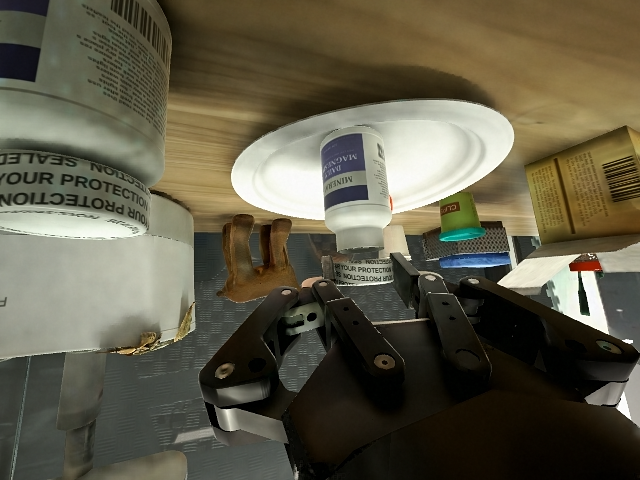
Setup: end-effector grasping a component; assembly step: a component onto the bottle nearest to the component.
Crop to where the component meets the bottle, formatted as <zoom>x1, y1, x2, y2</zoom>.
<zoom>320, 230, 420, 330</zoom>
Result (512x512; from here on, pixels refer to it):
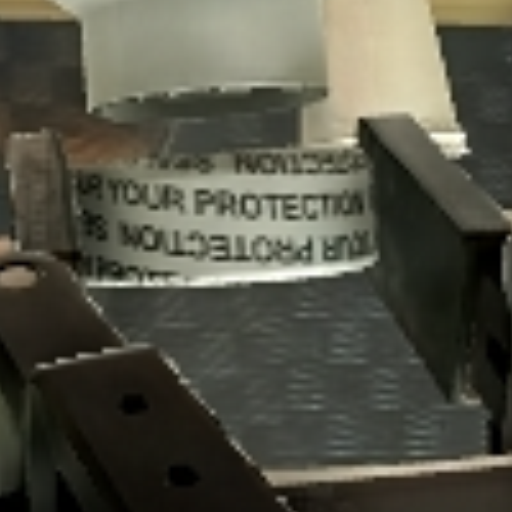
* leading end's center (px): (212, 155)
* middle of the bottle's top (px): (207, 105)
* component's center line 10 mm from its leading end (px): (219, 231)
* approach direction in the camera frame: [-0.06, -0.98, 0.18]
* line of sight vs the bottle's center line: 83 degrees
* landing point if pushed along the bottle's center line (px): (208, 105)
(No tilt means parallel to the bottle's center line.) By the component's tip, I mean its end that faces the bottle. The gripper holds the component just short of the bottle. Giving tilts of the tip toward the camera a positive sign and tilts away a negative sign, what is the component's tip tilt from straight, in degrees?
+4°
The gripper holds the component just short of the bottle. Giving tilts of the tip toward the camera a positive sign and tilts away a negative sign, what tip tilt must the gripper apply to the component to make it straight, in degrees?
-4°
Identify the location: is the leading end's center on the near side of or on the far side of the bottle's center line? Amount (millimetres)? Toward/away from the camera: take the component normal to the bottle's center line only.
Unclear from this view: somewhere between 15.0 mm to the near side and 7.0 mm to the far side. A closer look or another angle would help.
